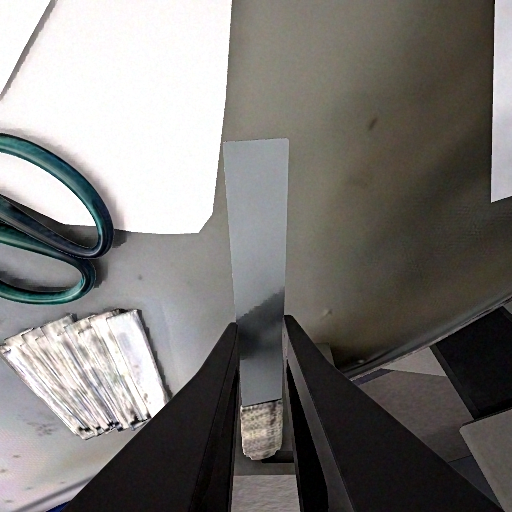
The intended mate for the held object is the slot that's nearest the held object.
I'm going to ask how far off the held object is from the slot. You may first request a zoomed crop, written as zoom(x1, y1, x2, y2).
zoom(210, 350, 350, 490)
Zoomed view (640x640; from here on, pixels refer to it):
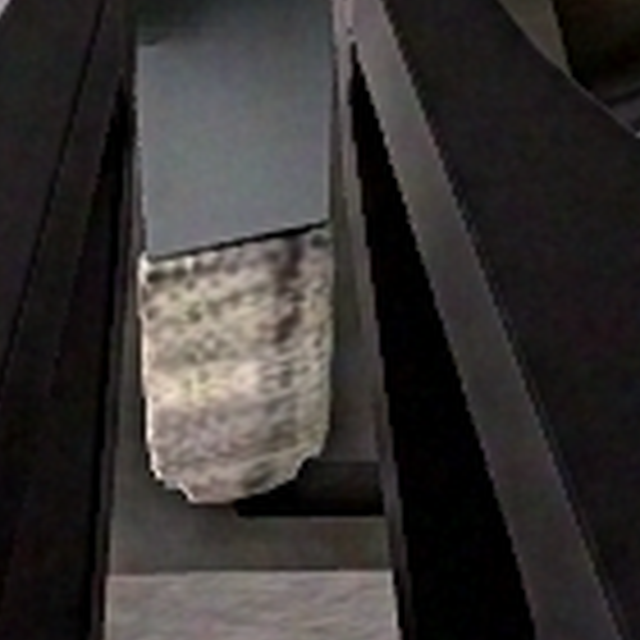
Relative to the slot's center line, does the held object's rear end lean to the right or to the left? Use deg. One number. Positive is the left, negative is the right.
-1
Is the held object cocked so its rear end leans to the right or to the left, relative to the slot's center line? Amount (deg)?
1° right
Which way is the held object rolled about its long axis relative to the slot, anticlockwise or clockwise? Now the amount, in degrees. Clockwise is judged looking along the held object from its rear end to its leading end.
12° anticlockwise
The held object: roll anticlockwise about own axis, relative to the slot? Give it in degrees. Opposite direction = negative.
12
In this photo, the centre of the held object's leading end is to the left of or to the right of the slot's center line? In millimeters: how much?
10.2 mm left
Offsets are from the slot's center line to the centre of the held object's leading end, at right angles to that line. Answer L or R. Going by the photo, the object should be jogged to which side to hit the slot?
R
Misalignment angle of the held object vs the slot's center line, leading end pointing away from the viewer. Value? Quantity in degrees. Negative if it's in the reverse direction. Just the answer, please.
-1
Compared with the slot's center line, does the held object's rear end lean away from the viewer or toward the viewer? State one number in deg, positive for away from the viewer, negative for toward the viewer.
1
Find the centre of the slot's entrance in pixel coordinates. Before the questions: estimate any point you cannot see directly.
(335, 488)
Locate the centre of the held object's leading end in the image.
(241, 488)
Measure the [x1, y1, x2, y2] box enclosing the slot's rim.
[229, 459, 441, 518]
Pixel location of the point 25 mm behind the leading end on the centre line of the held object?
(239, 354)
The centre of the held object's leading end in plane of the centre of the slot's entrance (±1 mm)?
Yes
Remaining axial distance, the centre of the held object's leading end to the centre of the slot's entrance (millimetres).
0.5 mm
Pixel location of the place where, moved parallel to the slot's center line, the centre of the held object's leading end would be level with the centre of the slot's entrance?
(242, 490)
